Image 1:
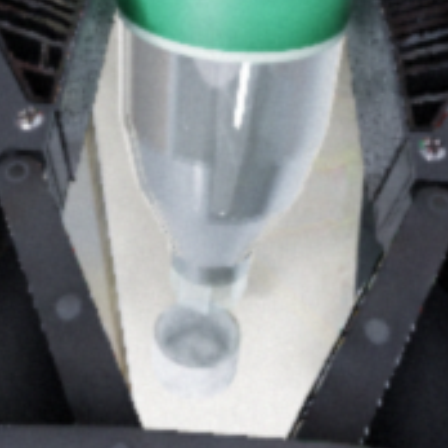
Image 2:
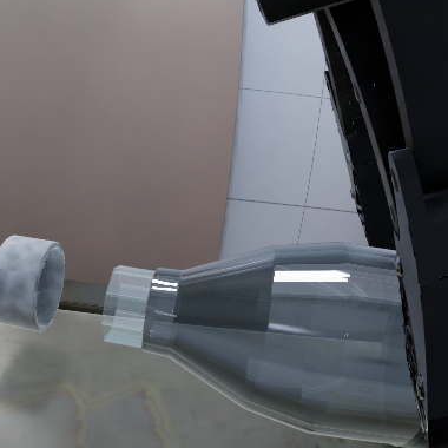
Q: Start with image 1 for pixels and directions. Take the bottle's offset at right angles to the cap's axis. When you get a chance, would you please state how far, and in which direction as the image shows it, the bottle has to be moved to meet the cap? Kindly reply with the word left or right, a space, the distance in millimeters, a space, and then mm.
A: left 1.9 mm
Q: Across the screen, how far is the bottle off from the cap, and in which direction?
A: 1.9 mm to the right
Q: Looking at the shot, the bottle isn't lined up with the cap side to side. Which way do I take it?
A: Left
